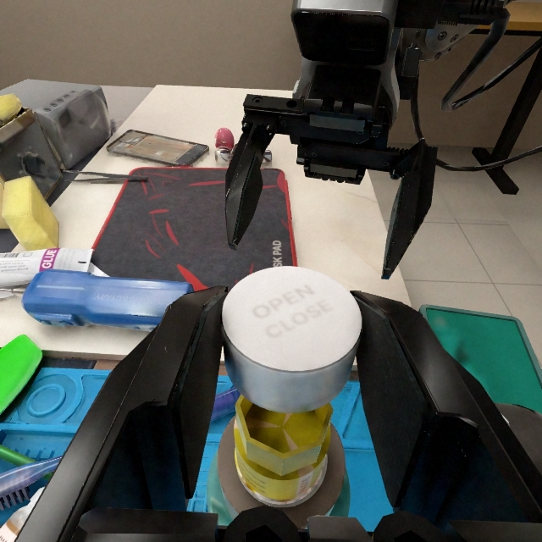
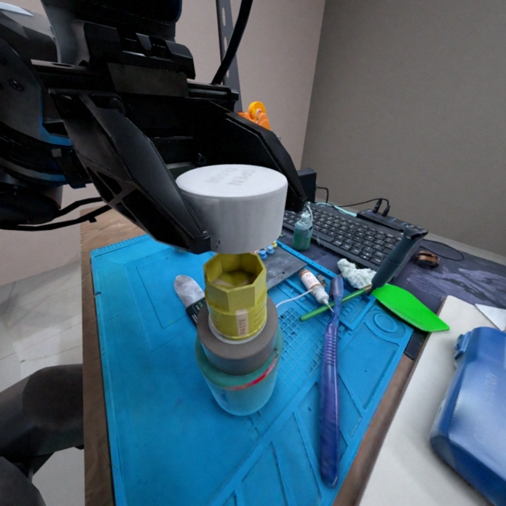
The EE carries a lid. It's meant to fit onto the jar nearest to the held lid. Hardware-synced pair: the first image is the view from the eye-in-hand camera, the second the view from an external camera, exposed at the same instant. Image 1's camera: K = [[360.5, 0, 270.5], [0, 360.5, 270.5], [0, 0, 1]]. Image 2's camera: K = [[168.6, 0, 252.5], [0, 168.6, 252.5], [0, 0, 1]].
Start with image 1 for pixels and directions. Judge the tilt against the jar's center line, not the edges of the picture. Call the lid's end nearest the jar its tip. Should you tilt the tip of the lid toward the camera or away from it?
away
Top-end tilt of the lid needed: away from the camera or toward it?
The top end needs tilting 2° toward the camera.
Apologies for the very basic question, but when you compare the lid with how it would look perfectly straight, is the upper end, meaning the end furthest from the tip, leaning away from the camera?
Yes
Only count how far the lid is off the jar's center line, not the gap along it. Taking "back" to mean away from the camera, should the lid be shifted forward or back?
forward
